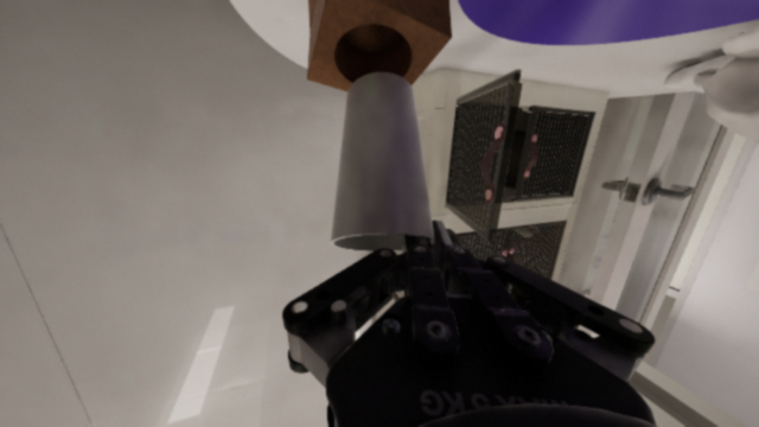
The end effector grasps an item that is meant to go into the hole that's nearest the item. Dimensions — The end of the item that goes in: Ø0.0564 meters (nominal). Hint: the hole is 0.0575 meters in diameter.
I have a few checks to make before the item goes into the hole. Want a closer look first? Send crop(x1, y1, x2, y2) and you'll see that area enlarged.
crop(140, 0, 500, 360)
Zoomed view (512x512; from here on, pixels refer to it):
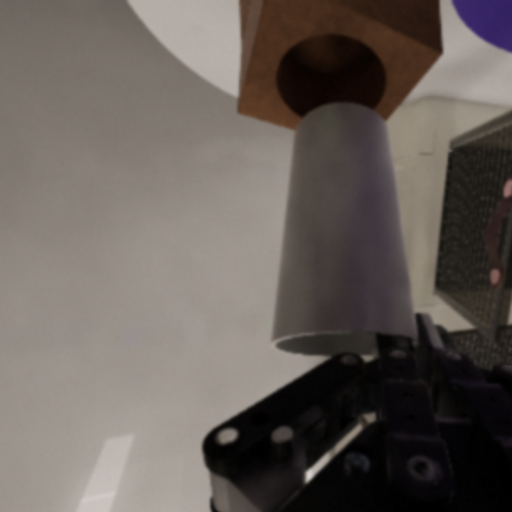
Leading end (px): [341, 142]
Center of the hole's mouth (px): [331, 86]
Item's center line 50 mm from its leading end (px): [343, 224]
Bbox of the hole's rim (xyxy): [276, 34, 386, 124]
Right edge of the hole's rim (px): [386, 87]
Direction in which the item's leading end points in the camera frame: [-0.01, -0.96, 0.29]
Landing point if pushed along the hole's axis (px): [341, 103]
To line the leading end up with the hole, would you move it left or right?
Left
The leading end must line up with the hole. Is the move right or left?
Left
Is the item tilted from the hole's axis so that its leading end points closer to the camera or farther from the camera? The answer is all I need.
Farther
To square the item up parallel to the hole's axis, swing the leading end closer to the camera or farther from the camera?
Closer
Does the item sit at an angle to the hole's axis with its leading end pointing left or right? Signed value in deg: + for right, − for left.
0
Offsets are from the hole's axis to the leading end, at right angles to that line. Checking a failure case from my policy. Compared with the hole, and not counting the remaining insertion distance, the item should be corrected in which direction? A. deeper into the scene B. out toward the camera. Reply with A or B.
B
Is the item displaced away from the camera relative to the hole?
Yes
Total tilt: 6°
